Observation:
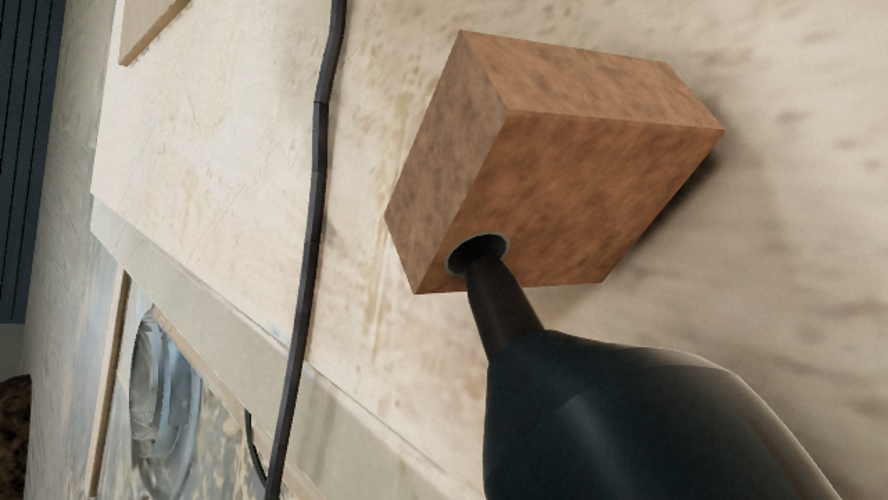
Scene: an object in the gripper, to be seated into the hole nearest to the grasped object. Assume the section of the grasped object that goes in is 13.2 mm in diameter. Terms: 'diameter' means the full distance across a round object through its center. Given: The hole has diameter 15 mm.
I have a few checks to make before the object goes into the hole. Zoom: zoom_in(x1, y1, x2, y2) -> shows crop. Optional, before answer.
zoom_in(390, 190, 640, 440)
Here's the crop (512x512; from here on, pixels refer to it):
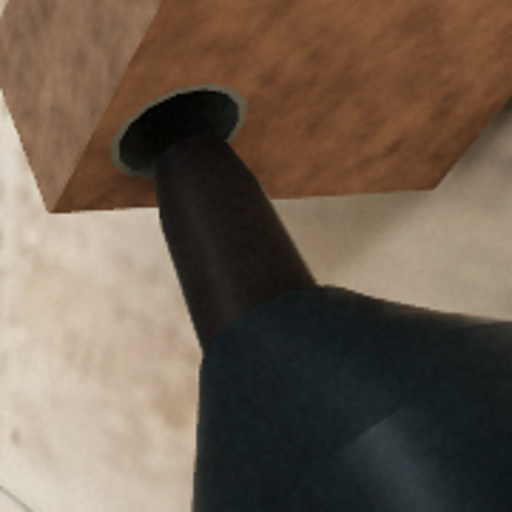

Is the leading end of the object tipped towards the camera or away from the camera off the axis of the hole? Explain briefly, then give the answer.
If it were straight, the object would be seen about 59° from end-on
It's seen about 53° from end-on
Its rear end leans 59 - 53 = 6° towards the camera, so its leading end points away from the camera
So: Away

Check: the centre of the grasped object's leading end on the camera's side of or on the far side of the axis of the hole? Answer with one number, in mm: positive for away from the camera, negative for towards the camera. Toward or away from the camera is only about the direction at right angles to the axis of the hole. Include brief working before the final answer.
Leading end at [192, 163], hole at [179, 132]
Gap along the axis ≈ 0.5 mm
Pushed straight in, it lands at [190, 159]
Its miss has a component of 29.2 px away from the camera
Scale that way ≈ 4.55 px/mm
Offset = 29.2 / 4.55 = 6.4 mm
So: 6.4

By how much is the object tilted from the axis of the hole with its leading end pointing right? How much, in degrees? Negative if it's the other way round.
1
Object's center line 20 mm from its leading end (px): [251, 297]
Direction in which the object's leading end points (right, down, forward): [-0.28, -0.71, 0.64]
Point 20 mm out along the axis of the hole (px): [246, 275]
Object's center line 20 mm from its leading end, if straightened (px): [258, 303]
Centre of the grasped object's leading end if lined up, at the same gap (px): [180, 136]
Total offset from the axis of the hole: 6.4 mm
